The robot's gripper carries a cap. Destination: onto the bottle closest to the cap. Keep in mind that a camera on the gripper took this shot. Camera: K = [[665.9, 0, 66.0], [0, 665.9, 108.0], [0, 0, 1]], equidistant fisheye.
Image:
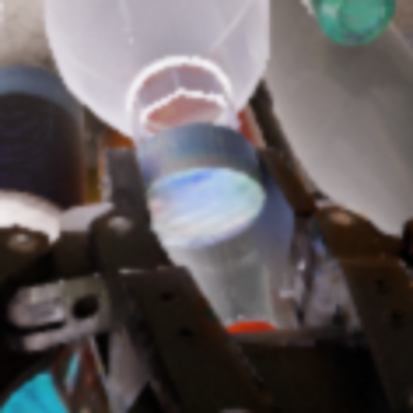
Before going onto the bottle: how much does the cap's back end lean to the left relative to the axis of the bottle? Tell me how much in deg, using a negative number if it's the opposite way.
2.8

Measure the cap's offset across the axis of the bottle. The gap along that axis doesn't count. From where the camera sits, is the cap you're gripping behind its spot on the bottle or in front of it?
Behind

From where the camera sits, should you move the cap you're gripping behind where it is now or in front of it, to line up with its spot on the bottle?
In front

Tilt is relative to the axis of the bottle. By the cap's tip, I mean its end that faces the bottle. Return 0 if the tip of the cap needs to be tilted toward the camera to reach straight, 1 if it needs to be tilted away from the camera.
1

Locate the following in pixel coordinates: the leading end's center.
(192, 166)

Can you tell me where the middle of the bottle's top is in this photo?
(187, 134)

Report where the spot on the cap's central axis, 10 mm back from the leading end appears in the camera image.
(197, 198)

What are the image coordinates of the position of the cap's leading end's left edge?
(128, 178)

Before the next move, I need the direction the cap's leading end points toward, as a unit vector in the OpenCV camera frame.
[0.00, -0.71, 0.71]

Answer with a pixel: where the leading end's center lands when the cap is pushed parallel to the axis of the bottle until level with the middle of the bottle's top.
(189, 152)

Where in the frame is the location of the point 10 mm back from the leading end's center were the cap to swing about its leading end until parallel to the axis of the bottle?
(198, 192)
